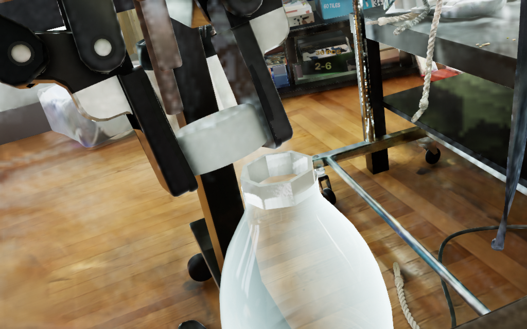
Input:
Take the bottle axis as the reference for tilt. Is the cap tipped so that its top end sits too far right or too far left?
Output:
left
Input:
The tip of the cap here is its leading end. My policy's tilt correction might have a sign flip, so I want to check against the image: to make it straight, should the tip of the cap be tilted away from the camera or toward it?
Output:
The tip should be tilted away from the camera.
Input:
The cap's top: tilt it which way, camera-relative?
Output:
Toward the camera.
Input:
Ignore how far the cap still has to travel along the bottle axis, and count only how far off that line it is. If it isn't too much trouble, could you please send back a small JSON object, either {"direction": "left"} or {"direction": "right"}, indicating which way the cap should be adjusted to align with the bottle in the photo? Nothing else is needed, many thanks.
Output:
{"direction": "right"}
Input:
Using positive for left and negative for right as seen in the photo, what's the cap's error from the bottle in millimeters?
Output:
+15 mm
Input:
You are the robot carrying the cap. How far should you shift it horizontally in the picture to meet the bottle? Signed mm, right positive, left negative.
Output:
+15 mm
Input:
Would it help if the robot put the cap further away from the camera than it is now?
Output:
Yes
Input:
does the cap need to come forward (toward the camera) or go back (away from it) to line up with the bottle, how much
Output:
back, 2 mm
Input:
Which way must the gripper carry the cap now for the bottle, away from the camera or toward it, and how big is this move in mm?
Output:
Away from the camera, 2 mm.
